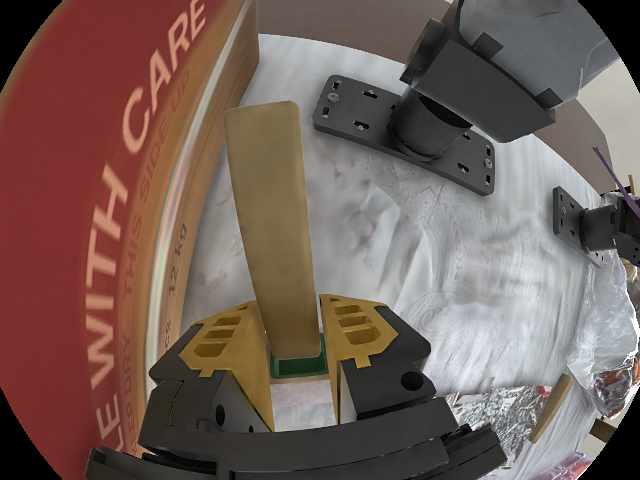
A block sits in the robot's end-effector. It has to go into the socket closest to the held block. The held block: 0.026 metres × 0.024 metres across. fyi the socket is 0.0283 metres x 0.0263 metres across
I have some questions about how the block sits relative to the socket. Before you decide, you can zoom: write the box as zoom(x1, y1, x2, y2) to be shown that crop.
zoom(190, 140, 470, 420)
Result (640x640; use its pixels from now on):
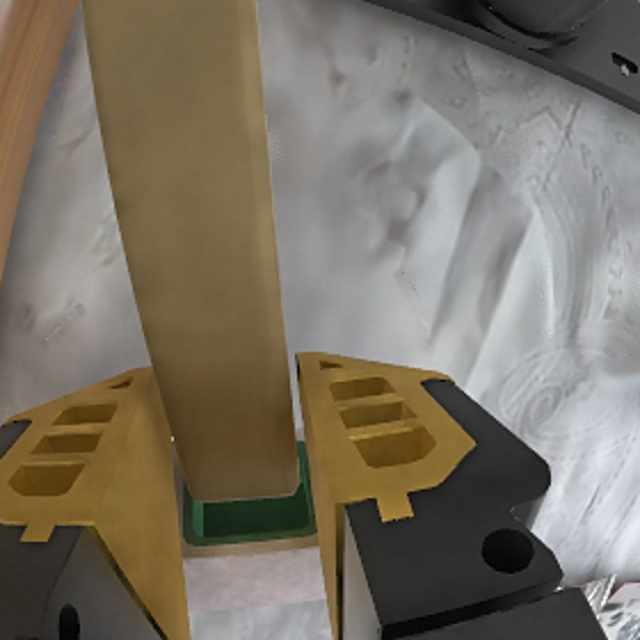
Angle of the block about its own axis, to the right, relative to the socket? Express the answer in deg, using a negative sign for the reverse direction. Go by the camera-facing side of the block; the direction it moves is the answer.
-2
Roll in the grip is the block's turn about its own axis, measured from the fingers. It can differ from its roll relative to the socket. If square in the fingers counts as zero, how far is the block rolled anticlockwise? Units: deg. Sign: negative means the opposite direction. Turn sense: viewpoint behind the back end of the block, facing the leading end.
-2
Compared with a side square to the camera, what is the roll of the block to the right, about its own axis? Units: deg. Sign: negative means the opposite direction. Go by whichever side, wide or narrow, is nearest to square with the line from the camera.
-7
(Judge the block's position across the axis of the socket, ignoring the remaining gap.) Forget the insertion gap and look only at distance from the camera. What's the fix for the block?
Move it toward the camera.
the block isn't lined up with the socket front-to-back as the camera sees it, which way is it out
back, away from the camera
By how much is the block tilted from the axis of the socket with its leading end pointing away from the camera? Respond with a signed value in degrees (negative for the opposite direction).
-2
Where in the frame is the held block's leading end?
(245,466)
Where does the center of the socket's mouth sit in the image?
(249,490)
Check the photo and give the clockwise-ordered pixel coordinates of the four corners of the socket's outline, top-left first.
(194,456), (300,446), (313,527), (192,538)
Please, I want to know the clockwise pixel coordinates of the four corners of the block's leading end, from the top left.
(198,437), (291,429), (299,498), (193,506)
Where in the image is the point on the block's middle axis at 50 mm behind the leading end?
(214,296)
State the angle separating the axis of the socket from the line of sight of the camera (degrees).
37°
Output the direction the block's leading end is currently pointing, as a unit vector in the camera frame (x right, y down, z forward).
[0.07, 0.90, 0.42]
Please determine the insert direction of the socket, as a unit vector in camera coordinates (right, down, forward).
[0.06, 0.89, 0.44]
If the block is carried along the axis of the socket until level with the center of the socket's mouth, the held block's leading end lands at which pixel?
(247,478)
